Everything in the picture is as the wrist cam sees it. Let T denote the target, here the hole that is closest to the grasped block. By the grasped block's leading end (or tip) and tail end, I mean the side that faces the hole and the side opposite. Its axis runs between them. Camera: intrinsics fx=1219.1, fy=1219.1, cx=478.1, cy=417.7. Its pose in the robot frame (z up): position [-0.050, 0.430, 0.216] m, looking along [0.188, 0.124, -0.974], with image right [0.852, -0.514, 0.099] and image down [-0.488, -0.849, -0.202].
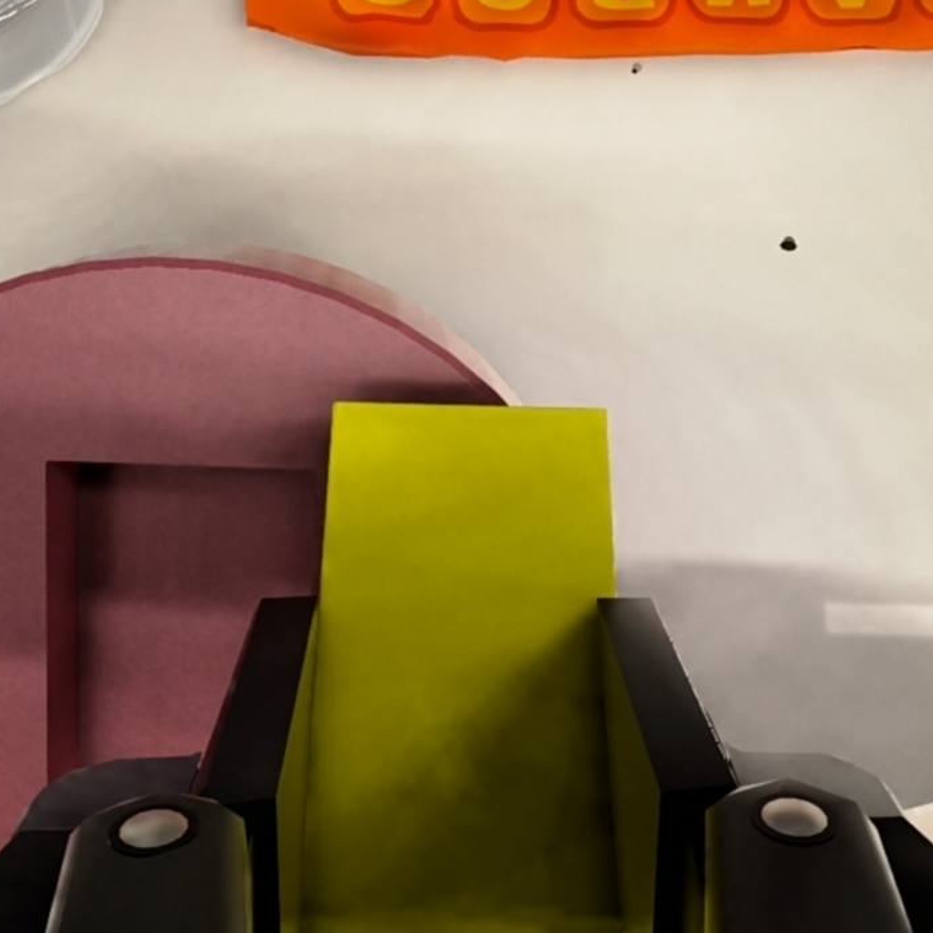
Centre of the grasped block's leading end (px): [462, 688]
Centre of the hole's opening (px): [177, 713]
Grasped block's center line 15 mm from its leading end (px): [470, 706]
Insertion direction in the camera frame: [-0.07, -0.20, 0.98]
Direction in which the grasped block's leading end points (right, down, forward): [-0.06, 0.11, 0.99]
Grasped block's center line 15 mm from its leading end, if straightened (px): [471, 755]
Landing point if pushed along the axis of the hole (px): [455, 629]
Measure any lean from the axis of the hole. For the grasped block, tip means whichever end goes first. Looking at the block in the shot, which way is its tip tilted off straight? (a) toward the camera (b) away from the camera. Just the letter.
b
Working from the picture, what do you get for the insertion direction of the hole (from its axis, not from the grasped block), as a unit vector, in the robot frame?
[0.23, 0.33, -0.92]
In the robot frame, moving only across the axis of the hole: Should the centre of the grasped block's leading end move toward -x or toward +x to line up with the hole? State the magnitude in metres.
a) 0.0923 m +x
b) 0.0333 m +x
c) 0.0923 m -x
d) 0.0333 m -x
d
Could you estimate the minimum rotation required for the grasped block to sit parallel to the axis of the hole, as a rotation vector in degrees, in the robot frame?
[16, -9, 1]
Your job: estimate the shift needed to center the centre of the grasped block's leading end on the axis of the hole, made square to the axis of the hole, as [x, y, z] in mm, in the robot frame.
[-33.3, 8.6, -5.1]
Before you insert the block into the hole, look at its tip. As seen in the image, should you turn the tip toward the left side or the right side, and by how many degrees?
The left side, 3 degrees
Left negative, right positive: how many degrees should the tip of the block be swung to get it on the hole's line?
-3°
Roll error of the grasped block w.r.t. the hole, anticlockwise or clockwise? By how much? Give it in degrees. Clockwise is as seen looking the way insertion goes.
1 degree anticlockwise
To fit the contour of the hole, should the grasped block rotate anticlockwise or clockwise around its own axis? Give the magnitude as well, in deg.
1 degree clockwise
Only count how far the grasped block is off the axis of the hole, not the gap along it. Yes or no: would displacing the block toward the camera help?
No
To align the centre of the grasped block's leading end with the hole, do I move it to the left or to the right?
Left
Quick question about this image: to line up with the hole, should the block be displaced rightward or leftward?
It should be displaced leftward.
